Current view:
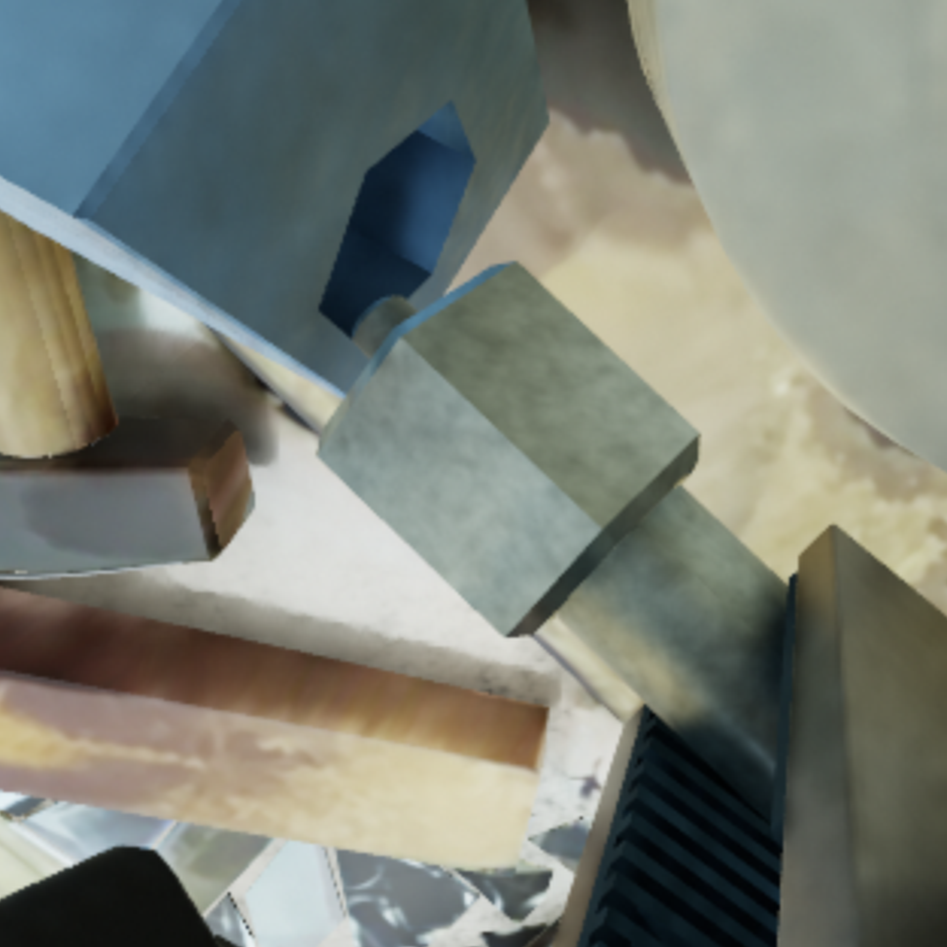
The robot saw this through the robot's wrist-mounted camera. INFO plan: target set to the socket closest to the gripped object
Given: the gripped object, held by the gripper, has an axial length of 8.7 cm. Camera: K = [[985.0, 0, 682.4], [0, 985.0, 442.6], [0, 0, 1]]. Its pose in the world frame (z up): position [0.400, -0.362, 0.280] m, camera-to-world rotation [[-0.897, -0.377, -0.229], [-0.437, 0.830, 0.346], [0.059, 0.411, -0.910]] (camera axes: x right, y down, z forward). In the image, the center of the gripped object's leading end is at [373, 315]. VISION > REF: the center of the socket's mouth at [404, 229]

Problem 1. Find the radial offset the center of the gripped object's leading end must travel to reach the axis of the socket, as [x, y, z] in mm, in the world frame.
[-5.0, -5.7, -16.9]
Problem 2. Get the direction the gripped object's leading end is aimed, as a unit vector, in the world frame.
[0.90, -0.23, -0.37]
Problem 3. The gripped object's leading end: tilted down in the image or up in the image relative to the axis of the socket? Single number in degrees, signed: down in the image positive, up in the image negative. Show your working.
Leading end at [373, 315]
50 mm back along its center line: [680, 608]
If it were straight, that would be at [745, 519]
The difference has a component of 108.7 px down in the image
At about 8.61 px/mm, that's 108.7 / 8.61 = 12.6 mm
Its tail end leans asin(12.6 / 50) = 15° that way, so its leading end points up in the image
=> -15
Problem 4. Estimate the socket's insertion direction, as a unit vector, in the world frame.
[0.96, 0.00, -0.29]
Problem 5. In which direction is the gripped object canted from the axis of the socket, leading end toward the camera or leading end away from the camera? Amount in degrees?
Away, 1°
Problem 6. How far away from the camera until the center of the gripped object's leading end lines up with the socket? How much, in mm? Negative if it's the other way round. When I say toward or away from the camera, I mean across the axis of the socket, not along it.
14.7
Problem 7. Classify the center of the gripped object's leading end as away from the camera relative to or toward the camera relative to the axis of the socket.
Toward
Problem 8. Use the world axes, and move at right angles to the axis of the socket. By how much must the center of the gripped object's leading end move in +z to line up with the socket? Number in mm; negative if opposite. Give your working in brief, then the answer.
Move down in the image ≈ -11.3 mm, along [0.10, 0.94, 0.32]
Move away from the camera ≈ 14.7 mm, along [-0.27, 0.34, -0.90]
z: -11.3 × 0.32 + 14.7 × -0.9 = -16.8 mm
=> -16.8
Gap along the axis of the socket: 7.5 mm
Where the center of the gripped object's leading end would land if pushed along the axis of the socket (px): [318, 285]
